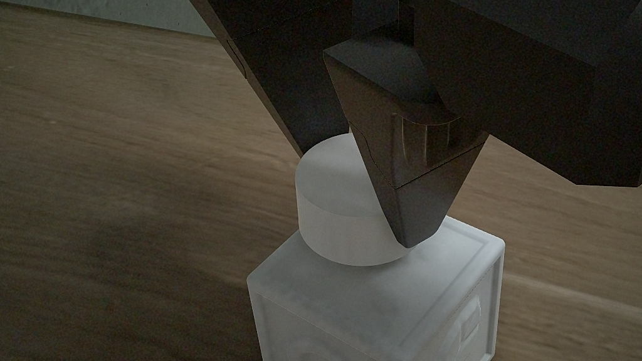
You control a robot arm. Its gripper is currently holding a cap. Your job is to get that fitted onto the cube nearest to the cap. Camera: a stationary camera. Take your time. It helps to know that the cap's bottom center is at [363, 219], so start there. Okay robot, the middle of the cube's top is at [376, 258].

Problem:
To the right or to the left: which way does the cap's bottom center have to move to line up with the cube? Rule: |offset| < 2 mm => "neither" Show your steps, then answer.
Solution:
Bottom at [363, 219], cube at [376, 258]
Gap along the axis ≈ 5.5 mm
Pushed straight on, it lands at [364, 233]
Its miss has a component of 11.0 px to the left
Scale that way ≈ 3.53 px/mm
Offset = 11.0 / 3.53 = 3.1 mm
So: Right
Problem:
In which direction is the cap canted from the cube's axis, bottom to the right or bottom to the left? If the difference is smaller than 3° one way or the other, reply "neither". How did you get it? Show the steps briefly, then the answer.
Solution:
Bottom at [363, 219]
10 mm back along its center line: [362, 193]
If it were straight, that would be at [361, 193]
The difference has a component of 0.9 px to the right
At about 3.63 px/mm, that's 0.9 / 3.63 = 0.2 mm
Its rear end leans asin(0.2 / 10) = 1° that way, so its bottom points to the left
So: neither
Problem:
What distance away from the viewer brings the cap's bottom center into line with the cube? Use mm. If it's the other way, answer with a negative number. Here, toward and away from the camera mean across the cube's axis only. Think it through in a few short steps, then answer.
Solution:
Bottom at [363, 219], cube at [376, 258]
Gap along the axis ≈ 5.5 mm
Pushed straight on, it lands at [364, 233]
Its miss has a component of 25.4 px away from the viewer
Scale that way ≈ 2.49 px/mm
Offset = 25.4 / 2.49 = 10.2 mm
So: -10.2
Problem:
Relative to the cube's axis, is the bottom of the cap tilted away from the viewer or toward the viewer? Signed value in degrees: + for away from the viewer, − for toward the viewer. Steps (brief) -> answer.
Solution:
If it were straight, the cap would be seen about 47° from end-on
It's seen about 47° from end-on
Its rear end leans 47 - 47 = 0°
So: 0
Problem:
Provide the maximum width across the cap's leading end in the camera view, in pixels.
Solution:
129 px
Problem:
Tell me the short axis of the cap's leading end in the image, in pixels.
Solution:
88 px
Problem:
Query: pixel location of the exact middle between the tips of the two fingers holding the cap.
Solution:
[362, 200]
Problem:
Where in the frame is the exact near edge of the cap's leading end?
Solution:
[365, 266]
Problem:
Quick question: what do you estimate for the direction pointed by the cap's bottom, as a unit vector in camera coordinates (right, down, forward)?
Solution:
[0.05, 0.76, 0.64]
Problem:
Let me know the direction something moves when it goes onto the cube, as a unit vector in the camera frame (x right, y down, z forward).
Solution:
[0.08, 0.76, 0.64]
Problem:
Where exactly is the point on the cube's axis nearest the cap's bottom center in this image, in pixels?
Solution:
[375, 244]
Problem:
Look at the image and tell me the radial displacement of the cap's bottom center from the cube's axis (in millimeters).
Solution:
10.6 mm
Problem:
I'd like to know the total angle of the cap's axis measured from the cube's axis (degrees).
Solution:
1°
